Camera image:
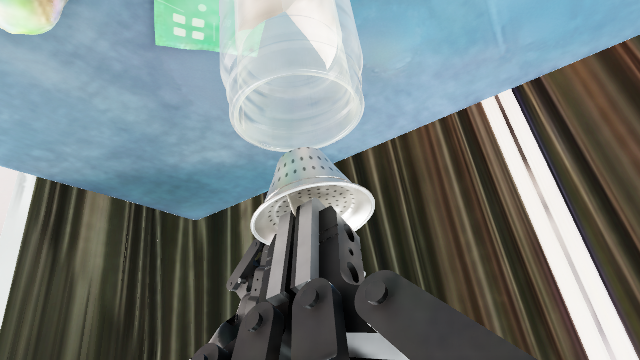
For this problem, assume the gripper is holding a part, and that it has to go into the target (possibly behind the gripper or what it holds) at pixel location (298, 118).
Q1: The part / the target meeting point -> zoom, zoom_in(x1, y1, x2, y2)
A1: zoom_in(160, 30, 390, 260)
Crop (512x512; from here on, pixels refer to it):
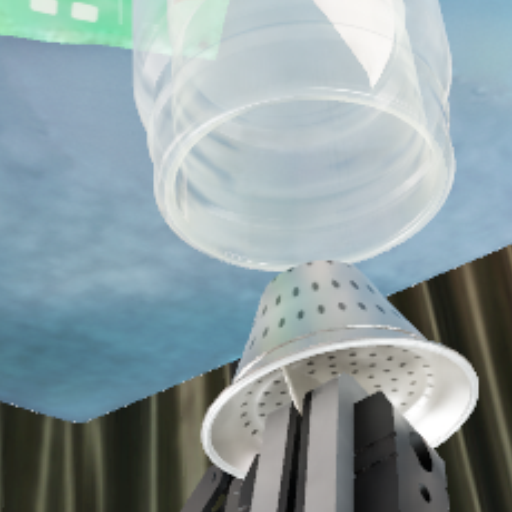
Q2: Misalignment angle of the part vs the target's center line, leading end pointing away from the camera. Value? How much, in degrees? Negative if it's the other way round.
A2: +8.1
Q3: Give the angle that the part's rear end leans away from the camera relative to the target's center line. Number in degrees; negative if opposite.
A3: -8.1
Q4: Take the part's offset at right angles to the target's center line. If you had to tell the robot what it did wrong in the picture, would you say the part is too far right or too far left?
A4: I'd say it's too far left.
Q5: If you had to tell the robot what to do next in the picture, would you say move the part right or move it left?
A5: I'd say move it right.
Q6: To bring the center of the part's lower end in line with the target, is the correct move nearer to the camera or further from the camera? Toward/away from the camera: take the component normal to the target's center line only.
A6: nearer
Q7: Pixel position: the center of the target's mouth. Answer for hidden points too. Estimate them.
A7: [308, 195]
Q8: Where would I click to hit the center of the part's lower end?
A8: [315, 295]
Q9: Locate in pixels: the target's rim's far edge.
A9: [315, 265]
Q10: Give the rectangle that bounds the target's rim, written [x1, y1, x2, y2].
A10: [173, 102, 438, 266]
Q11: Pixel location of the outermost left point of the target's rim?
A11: [175, 210]
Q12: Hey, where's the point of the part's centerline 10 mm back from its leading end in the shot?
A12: [325, 339]
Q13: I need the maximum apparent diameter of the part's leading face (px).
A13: 114 px
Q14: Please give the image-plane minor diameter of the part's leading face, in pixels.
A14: 69 px
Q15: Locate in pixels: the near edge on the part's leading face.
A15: [310, 259]
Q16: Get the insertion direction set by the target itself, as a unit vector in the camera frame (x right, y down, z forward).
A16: [-0.12, -0.89, 0.45]
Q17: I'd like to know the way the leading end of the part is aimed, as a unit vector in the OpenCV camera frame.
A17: [-0.20, -0.80, 0.56]
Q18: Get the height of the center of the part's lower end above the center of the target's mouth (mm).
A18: 17.2 mm
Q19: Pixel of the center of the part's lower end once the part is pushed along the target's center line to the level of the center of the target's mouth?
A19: [306, 219]
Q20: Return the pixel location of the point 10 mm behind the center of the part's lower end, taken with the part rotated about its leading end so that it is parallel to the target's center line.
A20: [320, 344]
